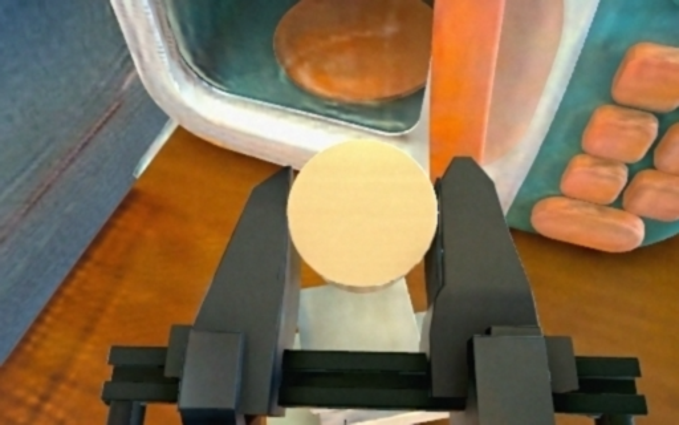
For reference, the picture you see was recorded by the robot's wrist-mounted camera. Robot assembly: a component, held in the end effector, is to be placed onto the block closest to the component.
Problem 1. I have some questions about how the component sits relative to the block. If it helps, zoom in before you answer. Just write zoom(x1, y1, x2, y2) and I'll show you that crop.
zoom(160, 25, 560, 425)
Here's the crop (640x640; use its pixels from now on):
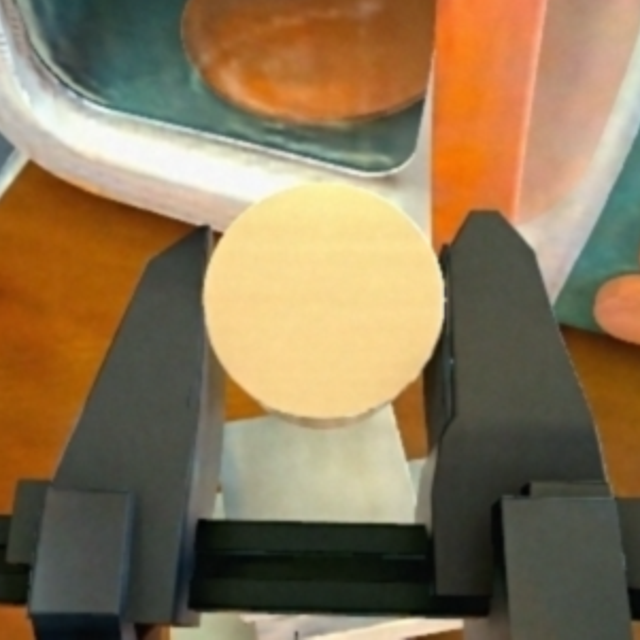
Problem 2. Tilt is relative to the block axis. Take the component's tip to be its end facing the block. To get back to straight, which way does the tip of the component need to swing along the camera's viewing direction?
Toward the camera
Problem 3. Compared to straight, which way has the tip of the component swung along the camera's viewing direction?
Away from the camera
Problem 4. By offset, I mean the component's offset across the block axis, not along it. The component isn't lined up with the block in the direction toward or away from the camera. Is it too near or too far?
Too far
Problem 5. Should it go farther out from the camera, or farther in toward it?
Farther in toward the camera, 19 mm.
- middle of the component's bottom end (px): [322, 333]
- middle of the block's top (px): [317, 489]
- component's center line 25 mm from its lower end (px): [323, 304]
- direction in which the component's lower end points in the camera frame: [0.04, 0.19, 0.98]
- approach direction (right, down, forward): [0.02, 0.56, 0.83]
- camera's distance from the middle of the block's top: 14.0 cm
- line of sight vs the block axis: 21 degrees
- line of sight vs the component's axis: 9 degrees
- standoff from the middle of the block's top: 18 mm
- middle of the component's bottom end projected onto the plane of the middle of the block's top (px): [321, 387]
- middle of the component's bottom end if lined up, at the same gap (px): [319, 443]
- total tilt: 23 degrees
